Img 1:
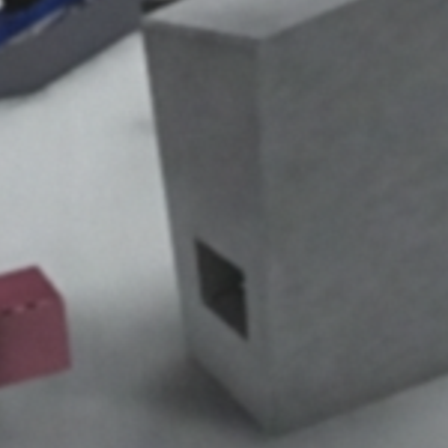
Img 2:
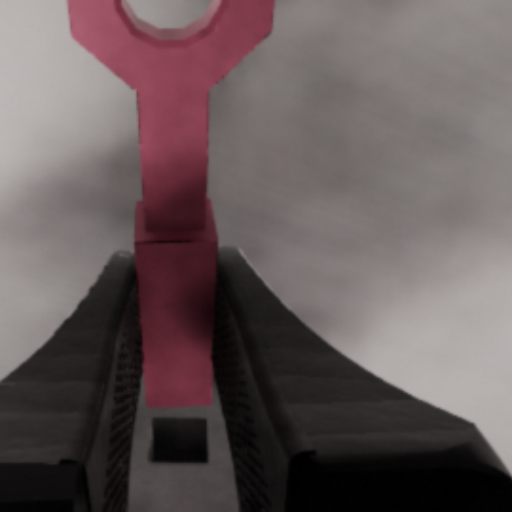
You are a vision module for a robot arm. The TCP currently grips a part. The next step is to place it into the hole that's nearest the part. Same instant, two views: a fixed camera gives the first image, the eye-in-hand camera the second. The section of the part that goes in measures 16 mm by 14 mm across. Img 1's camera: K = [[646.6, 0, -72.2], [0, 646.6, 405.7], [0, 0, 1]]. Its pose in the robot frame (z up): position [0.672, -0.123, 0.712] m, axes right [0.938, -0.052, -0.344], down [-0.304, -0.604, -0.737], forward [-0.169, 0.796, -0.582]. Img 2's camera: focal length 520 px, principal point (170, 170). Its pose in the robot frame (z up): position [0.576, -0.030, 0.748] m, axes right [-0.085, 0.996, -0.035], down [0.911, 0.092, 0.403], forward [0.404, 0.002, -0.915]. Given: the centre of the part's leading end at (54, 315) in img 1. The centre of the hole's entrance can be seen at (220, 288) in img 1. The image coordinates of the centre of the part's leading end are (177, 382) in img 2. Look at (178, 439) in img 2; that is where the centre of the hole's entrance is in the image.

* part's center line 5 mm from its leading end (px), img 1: (27, 322)
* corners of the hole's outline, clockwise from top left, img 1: (193, 235), (244, 271), (249, 343), (201, 302)
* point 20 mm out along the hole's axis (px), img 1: (115, 330)
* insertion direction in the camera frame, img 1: [0.93, -0.37, -0.08]
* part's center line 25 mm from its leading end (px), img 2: (176, 313)
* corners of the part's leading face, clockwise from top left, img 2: (146, 360), (206, 357), (212, 406), (145, 408)
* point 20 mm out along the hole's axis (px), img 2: (176, 387)
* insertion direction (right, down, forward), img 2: [0.03, 0.92, 0.40]
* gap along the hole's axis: 30 mm
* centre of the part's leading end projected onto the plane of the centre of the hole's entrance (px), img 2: (180, 463)
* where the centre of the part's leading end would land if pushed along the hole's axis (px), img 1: (215, 250)
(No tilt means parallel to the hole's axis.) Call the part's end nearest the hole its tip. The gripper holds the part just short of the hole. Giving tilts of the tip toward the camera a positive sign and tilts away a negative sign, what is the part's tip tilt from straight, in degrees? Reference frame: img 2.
-8.5°
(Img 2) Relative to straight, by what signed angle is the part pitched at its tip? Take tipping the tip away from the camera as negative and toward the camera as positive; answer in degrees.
-8.5°
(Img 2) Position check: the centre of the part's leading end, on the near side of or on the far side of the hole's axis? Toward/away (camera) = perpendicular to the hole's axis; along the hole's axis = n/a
near side
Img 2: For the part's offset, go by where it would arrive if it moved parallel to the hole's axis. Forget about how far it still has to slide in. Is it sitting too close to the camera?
Yes
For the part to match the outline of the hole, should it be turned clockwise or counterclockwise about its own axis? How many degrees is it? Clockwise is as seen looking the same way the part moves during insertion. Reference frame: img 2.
3.4 degrees clockwise
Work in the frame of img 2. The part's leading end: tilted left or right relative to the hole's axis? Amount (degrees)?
0.3 degrees left
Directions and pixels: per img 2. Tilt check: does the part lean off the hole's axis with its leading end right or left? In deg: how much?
0.3 degrees left
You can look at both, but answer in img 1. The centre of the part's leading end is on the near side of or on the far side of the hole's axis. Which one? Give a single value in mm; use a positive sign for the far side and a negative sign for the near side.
-4
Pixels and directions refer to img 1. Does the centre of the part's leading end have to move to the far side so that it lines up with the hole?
yes
